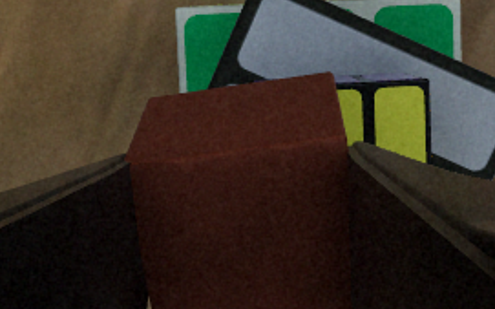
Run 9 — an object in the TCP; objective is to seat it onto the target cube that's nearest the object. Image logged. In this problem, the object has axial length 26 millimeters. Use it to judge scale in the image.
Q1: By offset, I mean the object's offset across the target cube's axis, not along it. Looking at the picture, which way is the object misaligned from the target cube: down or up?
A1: Up

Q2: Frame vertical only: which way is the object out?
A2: Toward the top

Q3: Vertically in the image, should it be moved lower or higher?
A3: Lower

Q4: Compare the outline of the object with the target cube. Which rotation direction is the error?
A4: Counterclockwise

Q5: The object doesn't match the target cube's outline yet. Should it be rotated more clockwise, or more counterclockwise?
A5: It should be rotated more clockwise.

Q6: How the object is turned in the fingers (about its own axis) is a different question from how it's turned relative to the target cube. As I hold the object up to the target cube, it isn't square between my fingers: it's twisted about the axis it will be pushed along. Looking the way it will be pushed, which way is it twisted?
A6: Counterclockwise

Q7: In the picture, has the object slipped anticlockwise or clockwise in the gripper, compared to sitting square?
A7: anticlockwise

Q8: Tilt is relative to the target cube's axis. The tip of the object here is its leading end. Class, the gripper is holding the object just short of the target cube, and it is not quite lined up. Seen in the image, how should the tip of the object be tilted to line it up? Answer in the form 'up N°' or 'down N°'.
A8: down 14.5°

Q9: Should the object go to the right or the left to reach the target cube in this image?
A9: The right

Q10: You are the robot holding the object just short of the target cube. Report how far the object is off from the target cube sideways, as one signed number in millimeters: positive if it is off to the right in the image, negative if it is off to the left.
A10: -12.9 mm

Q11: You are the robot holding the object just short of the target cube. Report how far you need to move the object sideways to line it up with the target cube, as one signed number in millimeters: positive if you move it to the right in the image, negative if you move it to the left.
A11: +12.9 mm
